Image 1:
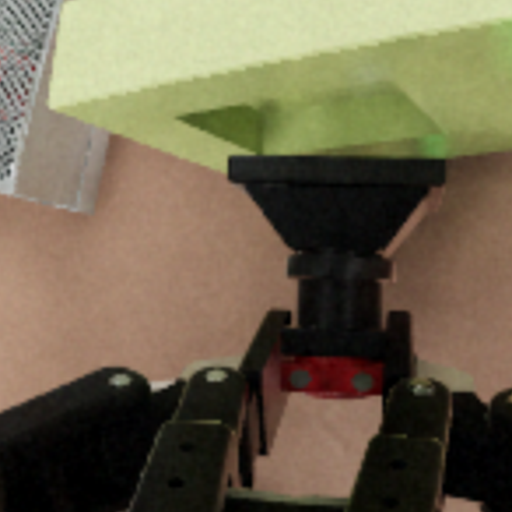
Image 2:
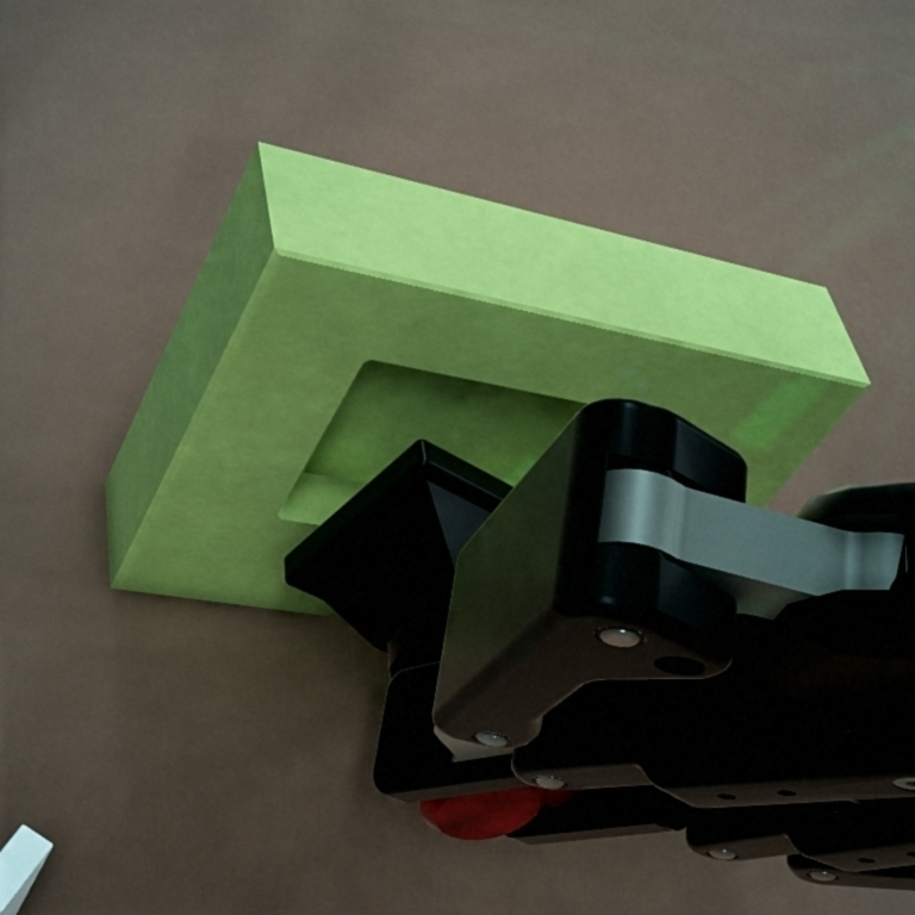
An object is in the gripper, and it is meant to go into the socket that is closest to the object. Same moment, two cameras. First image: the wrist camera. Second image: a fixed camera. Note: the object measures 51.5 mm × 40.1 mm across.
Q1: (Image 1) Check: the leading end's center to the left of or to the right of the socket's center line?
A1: right

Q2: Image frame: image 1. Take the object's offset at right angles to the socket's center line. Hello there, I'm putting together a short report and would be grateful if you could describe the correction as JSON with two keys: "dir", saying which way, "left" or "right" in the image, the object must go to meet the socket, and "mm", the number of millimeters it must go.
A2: {"dir": "left", "mm": 7.2}

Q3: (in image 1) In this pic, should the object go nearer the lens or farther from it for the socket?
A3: Nearer

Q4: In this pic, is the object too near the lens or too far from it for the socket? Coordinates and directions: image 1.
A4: Too far

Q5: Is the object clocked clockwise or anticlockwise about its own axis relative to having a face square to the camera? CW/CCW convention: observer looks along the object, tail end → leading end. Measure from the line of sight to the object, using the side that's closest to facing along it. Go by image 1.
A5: anticlockwise

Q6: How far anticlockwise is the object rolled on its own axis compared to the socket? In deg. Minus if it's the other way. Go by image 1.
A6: -17.5

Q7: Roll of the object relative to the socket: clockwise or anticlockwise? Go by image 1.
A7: clockwise

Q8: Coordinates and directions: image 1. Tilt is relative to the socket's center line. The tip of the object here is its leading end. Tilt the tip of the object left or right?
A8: Left

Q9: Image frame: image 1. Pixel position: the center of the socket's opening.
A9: [314, 125]

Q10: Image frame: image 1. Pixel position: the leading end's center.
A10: [343, 173]

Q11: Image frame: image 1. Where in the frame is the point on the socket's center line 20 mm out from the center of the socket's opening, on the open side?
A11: [315, 205]

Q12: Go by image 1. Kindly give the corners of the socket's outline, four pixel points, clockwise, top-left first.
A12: [170, 116], [391, 79], [445, 133], [262, 156]

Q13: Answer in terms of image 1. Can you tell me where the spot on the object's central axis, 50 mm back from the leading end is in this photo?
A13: [337, 368]

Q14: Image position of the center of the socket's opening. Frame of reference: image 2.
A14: [455, 466]

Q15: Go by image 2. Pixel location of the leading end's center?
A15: [451, 547]

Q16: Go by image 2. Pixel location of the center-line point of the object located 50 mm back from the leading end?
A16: [490, 769]

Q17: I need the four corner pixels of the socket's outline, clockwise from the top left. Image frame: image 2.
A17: [365, 358], [637, 413], [530, 557], [275, 518]

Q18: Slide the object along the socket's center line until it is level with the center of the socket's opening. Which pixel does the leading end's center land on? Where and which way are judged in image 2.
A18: [442, 506]

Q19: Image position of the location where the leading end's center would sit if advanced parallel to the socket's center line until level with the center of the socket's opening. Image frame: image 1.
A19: [342, 135]

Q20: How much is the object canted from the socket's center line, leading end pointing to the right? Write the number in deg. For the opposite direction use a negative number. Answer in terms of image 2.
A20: 1.7

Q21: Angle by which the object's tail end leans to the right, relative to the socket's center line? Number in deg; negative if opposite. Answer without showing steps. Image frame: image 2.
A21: -1.7

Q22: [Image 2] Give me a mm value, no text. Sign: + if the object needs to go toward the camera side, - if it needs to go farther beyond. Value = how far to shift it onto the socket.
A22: 11.2
